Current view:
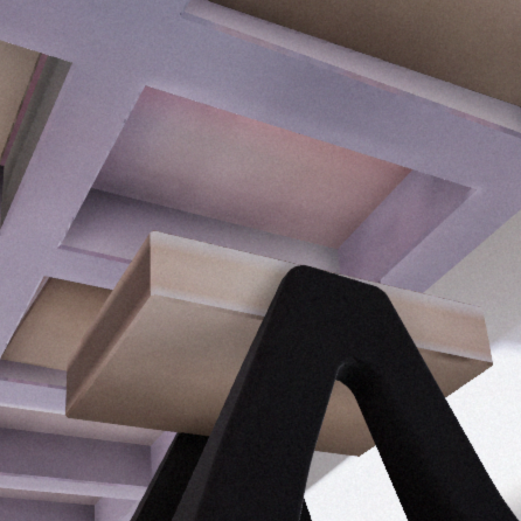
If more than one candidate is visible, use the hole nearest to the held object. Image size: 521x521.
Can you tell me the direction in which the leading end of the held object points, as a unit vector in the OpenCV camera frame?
[-0.07, -0.90, 0.44]
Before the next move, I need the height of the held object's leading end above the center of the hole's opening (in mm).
23
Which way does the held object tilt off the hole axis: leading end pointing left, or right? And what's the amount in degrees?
1° right
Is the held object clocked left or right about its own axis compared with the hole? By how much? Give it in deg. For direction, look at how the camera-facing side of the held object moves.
1° left
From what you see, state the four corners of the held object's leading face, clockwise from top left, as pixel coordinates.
[151, 227], [484, 306], [354, 406], [66, 359]
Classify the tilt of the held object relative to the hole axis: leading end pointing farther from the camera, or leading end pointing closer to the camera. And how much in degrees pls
1° closer
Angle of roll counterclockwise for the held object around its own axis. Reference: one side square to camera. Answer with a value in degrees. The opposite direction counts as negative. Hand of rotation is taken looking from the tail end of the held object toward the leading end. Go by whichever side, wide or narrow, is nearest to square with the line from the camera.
-29
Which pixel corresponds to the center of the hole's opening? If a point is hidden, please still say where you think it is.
[263, 217]
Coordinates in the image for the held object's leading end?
[271, 333]
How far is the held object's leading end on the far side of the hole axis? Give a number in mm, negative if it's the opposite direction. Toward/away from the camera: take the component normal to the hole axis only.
-2
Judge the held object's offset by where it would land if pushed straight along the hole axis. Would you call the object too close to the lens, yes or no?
Yes
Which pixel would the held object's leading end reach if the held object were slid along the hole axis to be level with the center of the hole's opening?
[260, 210]
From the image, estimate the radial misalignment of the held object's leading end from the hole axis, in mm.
2
